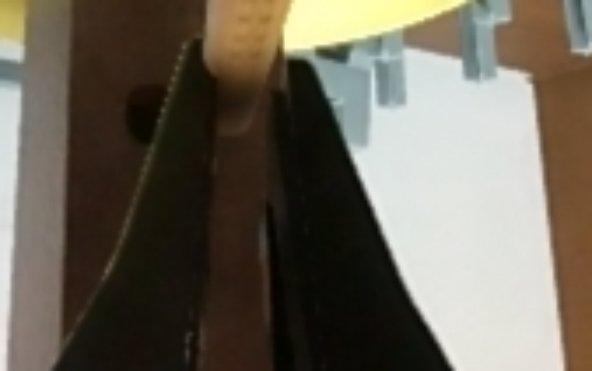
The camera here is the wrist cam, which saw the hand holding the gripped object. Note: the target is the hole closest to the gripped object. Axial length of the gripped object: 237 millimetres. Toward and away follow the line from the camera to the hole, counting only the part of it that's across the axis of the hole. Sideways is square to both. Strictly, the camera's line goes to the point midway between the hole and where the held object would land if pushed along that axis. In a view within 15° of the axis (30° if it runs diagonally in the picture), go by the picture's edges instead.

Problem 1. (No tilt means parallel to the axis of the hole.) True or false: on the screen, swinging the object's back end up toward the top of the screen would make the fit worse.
True

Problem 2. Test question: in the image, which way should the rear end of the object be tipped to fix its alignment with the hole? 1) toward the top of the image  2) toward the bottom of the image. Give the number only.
2

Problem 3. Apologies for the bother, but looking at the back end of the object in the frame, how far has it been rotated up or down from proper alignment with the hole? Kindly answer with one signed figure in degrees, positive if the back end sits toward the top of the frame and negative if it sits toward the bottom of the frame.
+11°

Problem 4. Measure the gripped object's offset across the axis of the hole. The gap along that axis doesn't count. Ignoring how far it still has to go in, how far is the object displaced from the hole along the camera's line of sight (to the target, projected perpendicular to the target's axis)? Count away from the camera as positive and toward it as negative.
+1.4 mm

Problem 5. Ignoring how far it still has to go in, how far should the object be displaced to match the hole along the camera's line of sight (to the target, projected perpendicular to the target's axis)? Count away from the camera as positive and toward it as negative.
-1.4 mm

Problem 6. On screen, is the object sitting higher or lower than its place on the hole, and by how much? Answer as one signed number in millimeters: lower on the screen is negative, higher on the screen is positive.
-4.8 mm

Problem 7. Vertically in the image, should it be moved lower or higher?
Higher

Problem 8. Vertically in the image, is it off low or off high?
Low

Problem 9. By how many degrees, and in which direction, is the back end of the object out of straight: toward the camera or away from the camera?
18°, toward the camera
